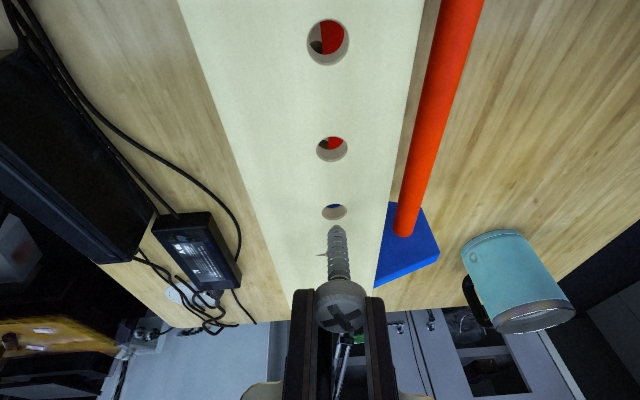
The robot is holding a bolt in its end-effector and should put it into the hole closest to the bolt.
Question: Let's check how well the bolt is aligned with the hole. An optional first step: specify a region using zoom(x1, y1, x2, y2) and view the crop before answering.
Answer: zoom(280, 200, 410, 330)
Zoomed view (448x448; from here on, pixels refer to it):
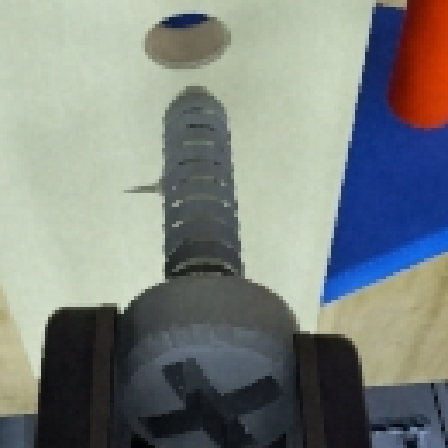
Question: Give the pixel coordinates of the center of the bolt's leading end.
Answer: (194, 101)
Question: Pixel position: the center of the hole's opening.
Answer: (186, 42)
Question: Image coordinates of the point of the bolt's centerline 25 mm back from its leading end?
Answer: (201, 225)
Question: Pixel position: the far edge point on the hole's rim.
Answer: (190, 67)
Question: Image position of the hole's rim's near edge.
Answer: (183, 16)
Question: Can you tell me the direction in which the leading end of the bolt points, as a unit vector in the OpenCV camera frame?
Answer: [0.02, -0.51, 0.86]
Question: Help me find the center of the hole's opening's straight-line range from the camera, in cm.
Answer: 14.4 cm
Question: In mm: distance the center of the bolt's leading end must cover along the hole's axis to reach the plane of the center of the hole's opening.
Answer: 11 mm
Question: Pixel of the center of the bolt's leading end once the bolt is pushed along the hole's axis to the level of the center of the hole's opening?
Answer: (187, 41)
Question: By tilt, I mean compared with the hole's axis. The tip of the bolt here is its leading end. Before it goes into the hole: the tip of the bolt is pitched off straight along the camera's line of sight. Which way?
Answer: Away from the lens
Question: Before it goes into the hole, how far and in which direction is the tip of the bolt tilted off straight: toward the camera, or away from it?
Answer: 17° away from the camera
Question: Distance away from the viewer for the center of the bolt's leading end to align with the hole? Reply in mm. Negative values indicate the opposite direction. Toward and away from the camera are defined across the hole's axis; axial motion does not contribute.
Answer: 0
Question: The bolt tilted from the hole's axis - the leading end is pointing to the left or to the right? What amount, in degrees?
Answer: right, 3°
